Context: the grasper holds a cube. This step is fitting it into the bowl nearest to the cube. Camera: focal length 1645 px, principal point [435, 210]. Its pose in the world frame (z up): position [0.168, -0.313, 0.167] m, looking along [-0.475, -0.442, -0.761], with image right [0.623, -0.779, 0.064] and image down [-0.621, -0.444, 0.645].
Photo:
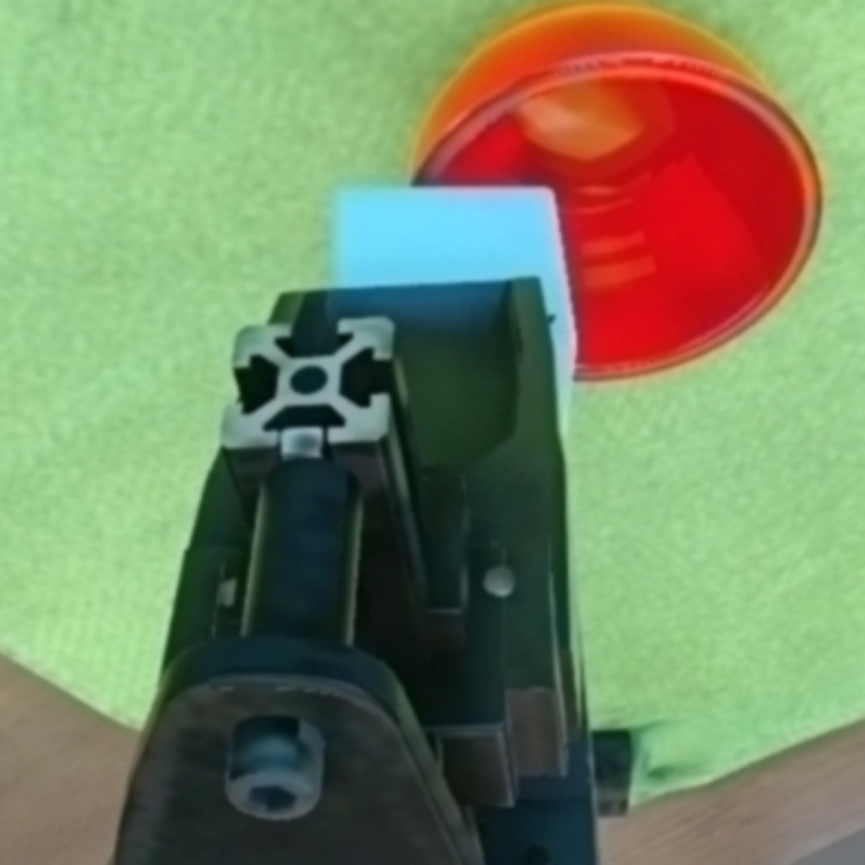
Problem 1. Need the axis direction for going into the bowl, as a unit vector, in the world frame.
[0.00, 0.00, -1.00]
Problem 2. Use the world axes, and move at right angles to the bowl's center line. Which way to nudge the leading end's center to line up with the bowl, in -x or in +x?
+x
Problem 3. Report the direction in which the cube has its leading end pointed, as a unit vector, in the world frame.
[0.02, 0.00, -1.00]
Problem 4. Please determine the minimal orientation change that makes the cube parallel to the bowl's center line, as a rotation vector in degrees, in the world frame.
[0, 1, 0]
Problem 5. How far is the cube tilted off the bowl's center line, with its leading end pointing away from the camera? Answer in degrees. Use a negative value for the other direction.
-1
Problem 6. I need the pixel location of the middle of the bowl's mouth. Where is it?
[611, 235]
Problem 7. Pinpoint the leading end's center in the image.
[438, 267]
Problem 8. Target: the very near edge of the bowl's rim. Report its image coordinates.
[594, 83]
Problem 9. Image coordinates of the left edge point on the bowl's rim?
[422, 265]
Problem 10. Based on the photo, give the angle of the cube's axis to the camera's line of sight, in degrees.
43 deg
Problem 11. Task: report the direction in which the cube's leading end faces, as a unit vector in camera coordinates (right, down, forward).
[-0.05, -0.66, 0.75]
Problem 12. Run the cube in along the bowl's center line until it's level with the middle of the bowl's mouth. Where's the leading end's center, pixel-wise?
[437, 248]
